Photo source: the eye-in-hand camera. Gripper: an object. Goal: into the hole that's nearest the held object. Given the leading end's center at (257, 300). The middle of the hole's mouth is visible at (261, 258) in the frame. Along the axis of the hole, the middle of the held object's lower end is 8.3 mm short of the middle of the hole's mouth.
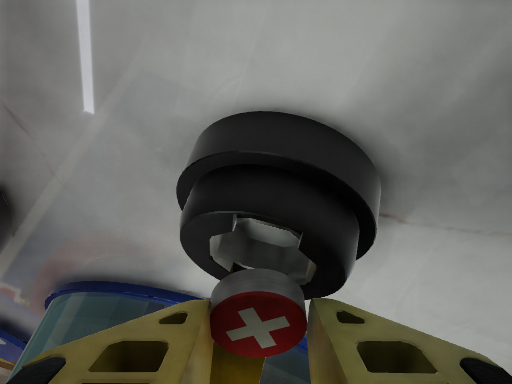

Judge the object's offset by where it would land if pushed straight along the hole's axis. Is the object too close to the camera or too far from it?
Too far

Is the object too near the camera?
No

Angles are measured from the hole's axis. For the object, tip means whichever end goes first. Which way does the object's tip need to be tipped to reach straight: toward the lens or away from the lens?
Toward the lens, by 20.6°.

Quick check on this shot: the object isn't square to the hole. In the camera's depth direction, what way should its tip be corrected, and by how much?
Toward the camera, 20.6°

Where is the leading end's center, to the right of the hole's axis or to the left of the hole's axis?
right

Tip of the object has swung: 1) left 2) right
1

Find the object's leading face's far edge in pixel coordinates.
(252, 329)

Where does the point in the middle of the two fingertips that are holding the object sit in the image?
(257, 313)

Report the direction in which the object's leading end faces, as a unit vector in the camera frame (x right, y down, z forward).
[0.00, -0.57, 0.82]

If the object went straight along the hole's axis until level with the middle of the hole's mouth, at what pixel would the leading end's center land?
(265, 269)

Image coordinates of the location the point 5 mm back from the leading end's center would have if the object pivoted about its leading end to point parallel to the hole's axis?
(252, 320)
